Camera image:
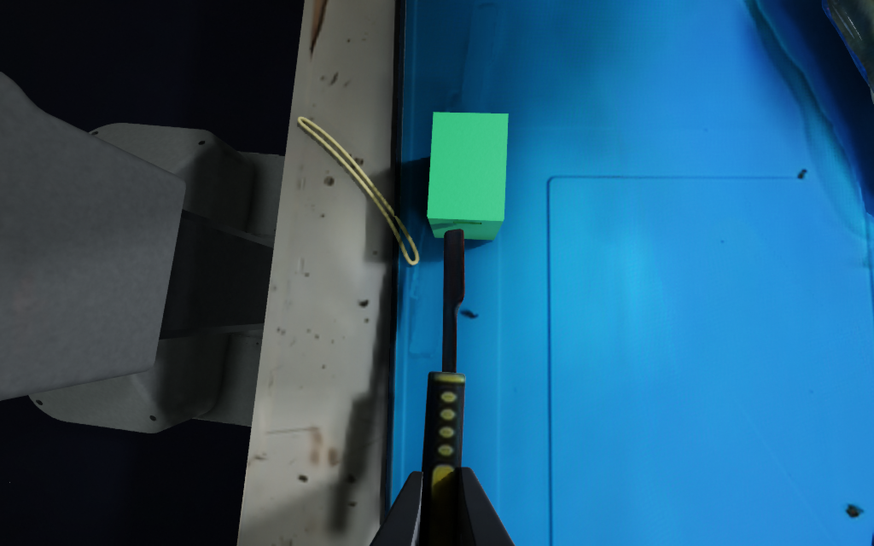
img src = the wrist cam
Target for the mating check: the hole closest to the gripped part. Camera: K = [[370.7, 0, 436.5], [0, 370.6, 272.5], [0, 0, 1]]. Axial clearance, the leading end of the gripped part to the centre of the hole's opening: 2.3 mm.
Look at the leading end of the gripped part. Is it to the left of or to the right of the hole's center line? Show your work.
Leading end at [454, 228], hole at [467, 222]
Gap along the axis ≈ 2.3 mm
Pushed straight in, it lands at [455, 221]
Its miss has a component of 12.2 px to the left
Scale that way ≈ 3.13 px/mm
Offset = 12.2 / 3.13 = 3.9 mm
Answer: Left

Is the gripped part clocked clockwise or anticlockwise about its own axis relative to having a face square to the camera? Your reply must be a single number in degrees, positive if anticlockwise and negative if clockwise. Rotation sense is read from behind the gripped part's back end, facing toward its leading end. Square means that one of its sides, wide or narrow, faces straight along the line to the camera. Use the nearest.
-1

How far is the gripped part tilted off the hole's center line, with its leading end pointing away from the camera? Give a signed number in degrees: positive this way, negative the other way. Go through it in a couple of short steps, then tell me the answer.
Leading end at [454, 228]
50 mm back along its center line: [446, 392]
If it were straight, that would be at [446, 389]
The difference has a component of 4.7 px nearer to the camera
At about 0.74 px/mm, that's 4.7 / 0.74 = 6.4 mm
Its back end leans asin(6.4 / 50) = 7° that way, so its leading end points further from the camera
Answer: 7

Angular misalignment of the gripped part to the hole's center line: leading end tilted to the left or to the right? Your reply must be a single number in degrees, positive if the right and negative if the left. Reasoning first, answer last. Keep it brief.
Leading end at [454, 228]
50 mm back along its center line: [446, 392]
If it were straight, that would be at [446, 389]
The difference has a component of 0.5 px to the right
At about 3.36 px/mm, that's 0.5 / 3.36 = 0.1 mm
Its back end leans asin(0.1 / 50) = 0° that way
Answer: 0

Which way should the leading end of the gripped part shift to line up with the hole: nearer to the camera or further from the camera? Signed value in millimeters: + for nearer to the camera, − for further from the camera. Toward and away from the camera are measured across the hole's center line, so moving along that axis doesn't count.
-0.5

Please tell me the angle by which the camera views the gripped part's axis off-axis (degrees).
70

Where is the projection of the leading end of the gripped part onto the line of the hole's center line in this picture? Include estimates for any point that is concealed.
[466, 229]
